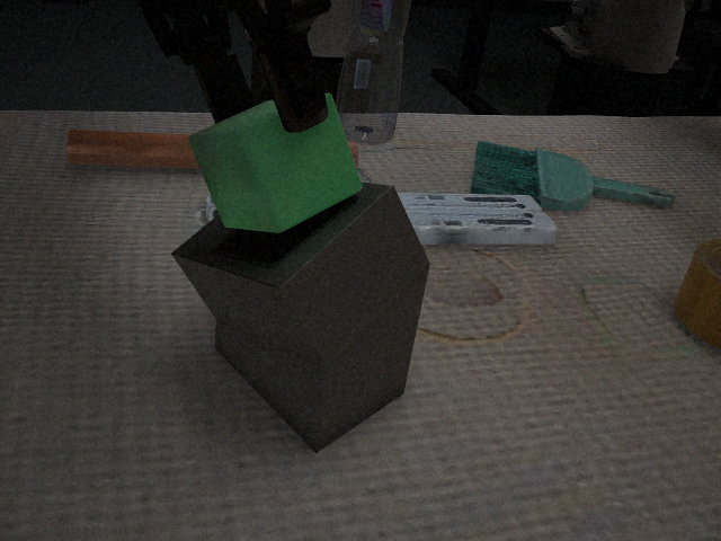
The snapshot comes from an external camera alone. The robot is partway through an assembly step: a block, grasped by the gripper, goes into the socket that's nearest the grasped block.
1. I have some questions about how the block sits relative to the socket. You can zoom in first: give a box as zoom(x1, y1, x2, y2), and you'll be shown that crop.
zoom(200, 80, 480, 360)
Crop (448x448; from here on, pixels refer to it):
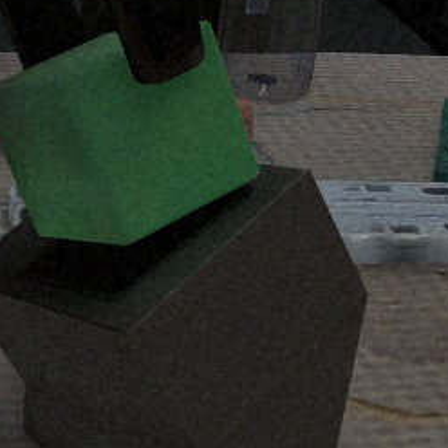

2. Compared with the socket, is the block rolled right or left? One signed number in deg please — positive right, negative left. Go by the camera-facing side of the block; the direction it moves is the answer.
1

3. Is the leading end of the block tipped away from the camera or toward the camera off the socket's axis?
toward

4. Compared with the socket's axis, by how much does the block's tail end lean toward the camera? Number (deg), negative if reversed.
-8

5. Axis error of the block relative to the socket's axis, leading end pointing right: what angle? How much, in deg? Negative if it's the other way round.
-9

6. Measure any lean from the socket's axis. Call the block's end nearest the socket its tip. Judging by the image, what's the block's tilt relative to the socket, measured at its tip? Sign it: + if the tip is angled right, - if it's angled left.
-9°

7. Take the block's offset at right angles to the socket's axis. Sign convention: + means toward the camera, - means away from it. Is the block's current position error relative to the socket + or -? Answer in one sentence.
The error is +.

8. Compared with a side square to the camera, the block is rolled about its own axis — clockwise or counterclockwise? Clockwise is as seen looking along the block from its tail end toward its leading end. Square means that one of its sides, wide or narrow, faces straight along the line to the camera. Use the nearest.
counterclockwise

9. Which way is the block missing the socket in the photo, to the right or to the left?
It's missing it to the right.

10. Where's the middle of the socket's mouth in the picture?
(130,233)

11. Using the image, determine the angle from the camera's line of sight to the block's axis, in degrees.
74

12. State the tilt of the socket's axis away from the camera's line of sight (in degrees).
65

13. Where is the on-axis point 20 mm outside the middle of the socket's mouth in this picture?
(101,182)

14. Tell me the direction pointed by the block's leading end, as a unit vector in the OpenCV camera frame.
[0.30, 0.88, 0.37]

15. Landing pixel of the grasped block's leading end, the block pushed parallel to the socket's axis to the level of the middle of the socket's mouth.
(157,224)

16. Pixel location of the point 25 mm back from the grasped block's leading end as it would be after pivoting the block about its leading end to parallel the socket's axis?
(110,141)

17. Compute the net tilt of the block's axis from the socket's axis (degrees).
12
